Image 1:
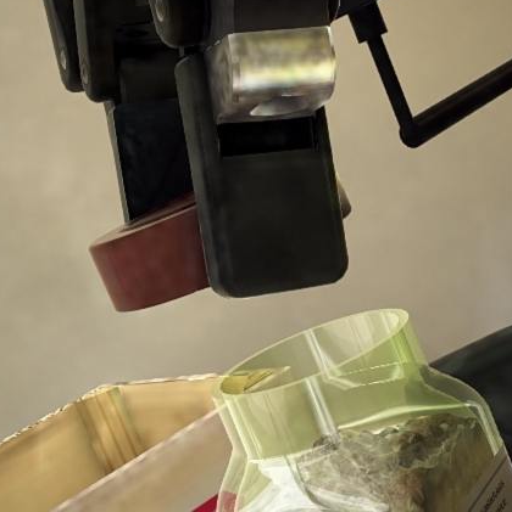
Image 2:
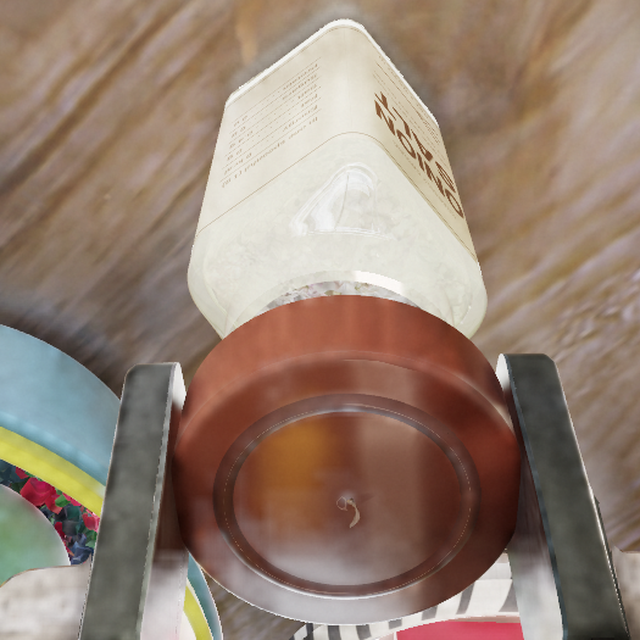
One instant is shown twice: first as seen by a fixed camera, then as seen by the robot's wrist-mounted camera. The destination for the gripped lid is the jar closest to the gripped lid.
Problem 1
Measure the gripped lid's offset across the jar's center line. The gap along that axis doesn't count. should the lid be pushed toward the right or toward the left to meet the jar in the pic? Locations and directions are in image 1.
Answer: toward the right
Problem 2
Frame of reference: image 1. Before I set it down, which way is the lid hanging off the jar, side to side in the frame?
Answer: Left
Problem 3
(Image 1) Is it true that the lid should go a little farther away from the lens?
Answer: Yes
